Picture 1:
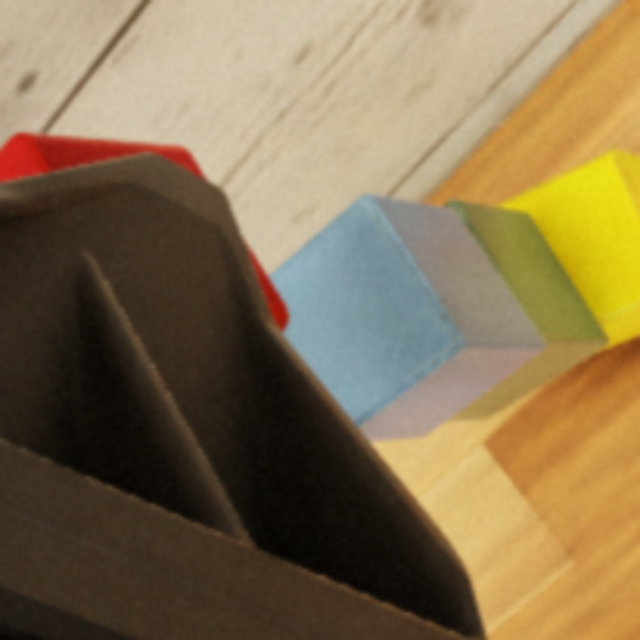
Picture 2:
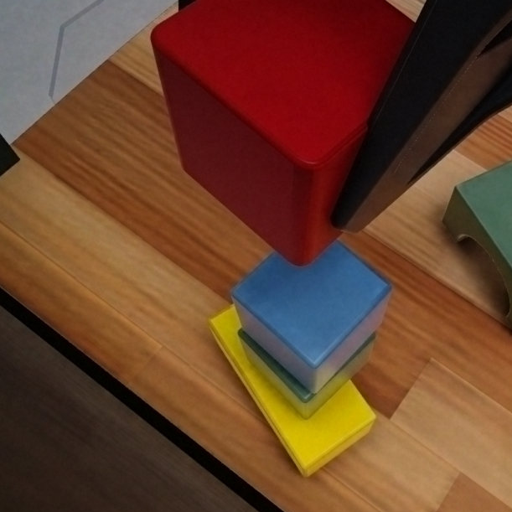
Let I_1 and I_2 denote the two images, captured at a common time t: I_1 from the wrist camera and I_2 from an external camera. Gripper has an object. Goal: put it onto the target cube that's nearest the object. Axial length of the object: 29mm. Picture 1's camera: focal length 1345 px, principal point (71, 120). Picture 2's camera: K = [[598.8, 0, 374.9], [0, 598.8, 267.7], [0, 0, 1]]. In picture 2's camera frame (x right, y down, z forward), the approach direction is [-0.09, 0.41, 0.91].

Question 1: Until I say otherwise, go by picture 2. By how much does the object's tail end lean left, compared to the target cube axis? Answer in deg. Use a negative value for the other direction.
-4

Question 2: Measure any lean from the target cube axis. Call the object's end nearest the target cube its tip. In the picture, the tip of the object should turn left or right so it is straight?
right

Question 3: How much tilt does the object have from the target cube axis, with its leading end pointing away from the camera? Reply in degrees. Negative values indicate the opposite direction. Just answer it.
0

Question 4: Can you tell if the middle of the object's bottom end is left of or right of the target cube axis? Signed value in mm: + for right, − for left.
-2

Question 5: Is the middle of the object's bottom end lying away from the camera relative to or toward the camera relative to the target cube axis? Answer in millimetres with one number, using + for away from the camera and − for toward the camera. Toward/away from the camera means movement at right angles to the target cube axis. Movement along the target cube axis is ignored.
+4

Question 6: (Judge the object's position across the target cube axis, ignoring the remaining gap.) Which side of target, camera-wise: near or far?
Far.
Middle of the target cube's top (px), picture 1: (345, 318)
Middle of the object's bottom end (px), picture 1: (168, 294)
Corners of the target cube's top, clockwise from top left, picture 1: (241, 296), (363, 189), (464, 342), (327, 447)
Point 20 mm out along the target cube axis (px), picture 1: (270, 314)
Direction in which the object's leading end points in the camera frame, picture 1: [0.70, 0.07, 0.71]
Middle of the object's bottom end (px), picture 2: (296, 166)
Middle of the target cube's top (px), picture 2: (312, 288)
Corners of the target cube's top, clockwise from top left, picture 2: (227, 291), (309, 215), (394, 285), (315, 369)
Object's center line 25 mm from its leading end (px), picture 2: (303, 65)
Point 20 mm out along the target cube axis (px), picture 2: (312, 253)
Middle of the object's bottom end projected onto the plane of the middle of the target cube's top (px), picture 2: (302, 275)
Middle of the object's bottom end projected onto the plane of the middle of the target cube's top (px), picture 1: (367, 306)
